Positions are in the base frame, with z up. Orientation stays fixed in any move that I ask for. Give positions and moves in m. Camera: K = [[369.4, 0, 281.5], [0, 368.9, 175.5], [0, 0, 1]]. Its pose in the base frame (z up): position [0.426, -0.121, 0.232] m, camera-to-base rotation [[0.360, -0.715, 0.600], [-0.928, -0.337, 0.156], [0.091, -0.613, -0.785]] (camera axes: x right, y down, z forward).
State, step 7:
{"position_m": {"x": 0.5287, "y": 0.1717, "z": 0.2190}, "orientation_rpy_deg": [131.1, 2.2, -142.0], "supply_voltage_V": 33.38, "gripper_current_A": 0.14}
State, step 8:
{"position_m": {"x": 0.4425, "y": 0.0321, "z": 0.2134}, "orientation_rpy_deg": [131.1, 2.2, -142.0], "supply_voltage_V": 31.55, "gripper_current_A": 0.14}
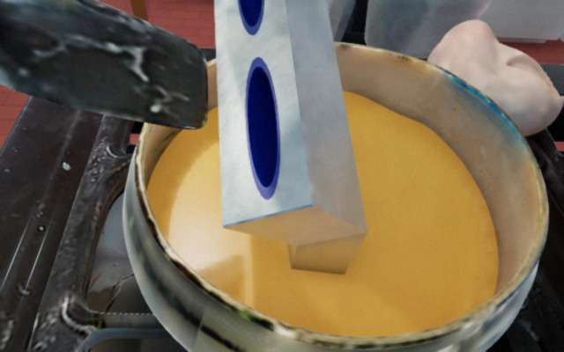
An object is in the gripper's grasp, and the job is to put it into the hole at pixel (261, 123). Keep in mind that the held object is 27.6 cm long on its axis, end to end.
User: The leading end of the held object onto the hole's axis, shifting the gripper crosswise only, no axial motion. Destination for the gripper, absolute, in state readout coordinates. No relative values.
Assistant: {"x": 0.4314, "y": 0.0096, "z": 0.2185}
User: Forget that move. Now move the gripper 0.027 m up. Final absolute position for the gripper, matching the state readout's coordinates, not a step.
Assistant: {"x": 0.4425, "y": 0.0321, "z": 0.2404}
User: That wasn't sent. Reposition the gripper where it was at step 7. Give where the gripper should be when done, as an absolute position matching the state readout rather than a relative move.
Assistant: {"x": 0.5287, "y": 0.1717, "z": 0.2190}
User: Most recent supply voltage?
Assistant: 31.55 V
